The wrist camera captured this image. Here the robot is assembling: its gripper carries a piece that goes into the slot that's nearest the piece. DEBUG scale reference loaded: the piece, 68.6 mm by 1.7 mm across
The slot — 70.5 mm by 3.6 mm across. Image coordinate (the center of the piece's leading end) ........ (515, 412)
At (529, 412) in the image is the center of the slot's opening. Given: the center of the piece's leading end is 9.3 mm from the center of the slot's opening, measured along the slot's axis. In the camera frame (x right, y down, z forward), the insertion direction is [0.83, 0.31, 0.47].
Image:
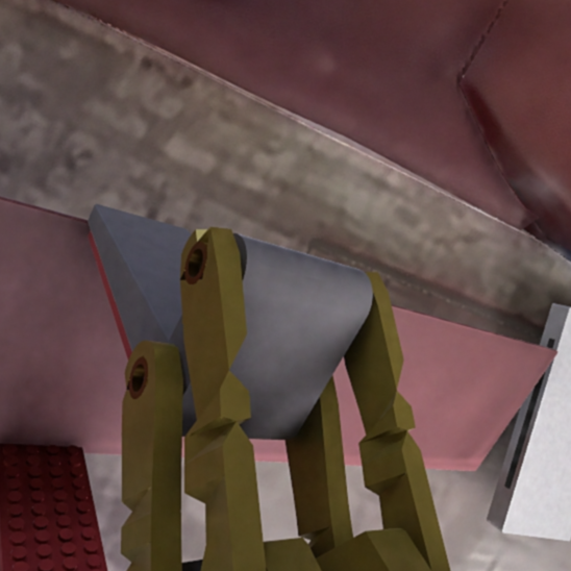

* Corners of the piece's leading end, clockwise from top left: (556, 350), (559, 353), (476, 470), (474, 468)
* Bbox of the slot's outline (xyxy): [504, 337, 555, 489]
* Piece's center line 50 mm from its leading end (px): (440, 401)
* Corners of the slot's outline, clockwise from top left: (549, 337), (555, 338), (509, 489), (504, 486)
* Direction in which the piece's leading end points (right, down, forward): [0.74, 0.25, 0.62]
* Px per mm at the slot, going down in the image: 2.2
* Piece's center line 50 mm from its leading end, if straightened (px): (427, 389)
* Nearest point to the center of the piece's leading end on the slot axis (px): (515, 408)
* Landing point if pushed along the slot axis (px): (529, 416)

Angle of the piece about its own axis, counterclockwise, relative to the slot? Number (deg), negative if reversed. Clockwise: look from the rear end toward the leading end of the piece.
-22

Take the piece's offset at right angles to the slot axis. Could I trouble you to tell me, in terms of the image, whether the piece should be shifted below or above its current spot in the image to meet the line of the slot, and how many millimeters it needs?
Above, 2 mm

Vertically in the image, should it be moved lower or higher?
Higher

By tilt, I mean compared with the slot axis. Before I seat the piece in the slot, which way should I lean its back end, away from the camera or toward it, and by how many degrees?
Away from the camera, by 10 degrees.

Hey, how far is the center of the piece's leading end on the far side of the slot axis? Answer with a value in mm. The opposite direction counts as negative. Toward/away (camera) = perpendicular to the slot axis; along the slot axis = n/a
0
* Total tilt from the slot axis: 10°
